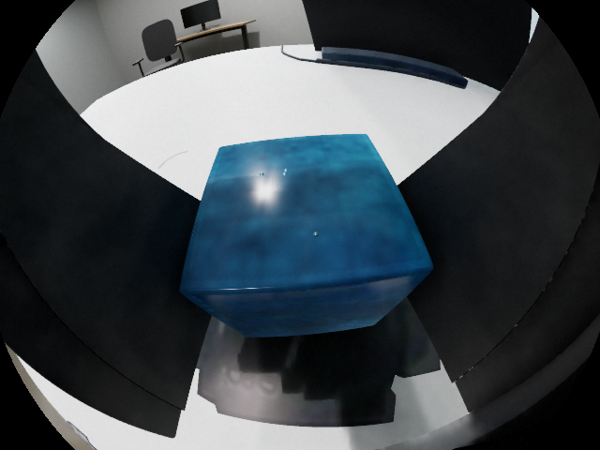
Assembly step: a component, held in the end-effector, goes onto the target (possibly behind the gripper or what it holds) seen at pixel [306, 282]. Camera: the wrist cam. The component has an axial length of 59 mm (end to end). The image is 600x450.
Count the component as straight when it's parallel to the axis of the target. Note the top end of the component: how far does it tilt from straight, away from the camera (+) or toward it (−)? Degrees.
5°
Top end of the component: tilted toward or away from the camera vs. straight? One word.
away
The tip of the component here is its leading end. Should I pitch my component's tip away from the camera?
Yes.
